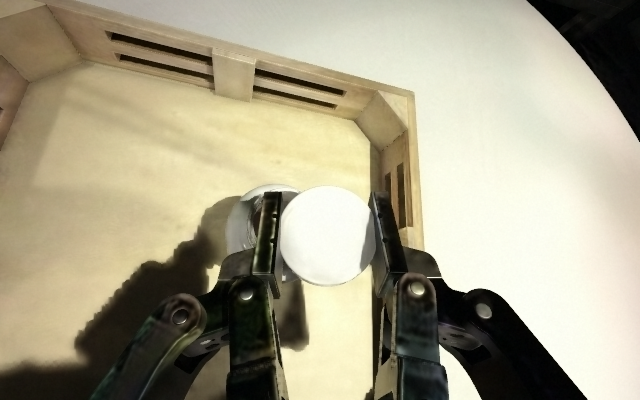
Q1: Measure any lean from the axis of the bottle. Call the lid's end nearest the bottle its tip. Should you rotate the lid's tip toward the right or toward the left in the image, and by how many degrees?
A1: Toward the left, 16°

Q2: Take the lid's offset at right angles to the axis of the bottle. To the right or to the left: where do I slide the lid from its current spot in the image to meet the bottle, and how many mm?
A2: To the left, 14.5 mm

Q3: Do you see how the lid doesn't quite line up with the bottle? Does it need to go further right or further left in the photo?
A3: It needs to go further left.

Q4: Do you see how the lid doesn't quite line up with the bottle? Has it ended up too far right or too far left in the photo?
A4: It's ended up too far right.

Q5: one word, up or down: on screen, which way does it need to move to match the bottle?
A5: up
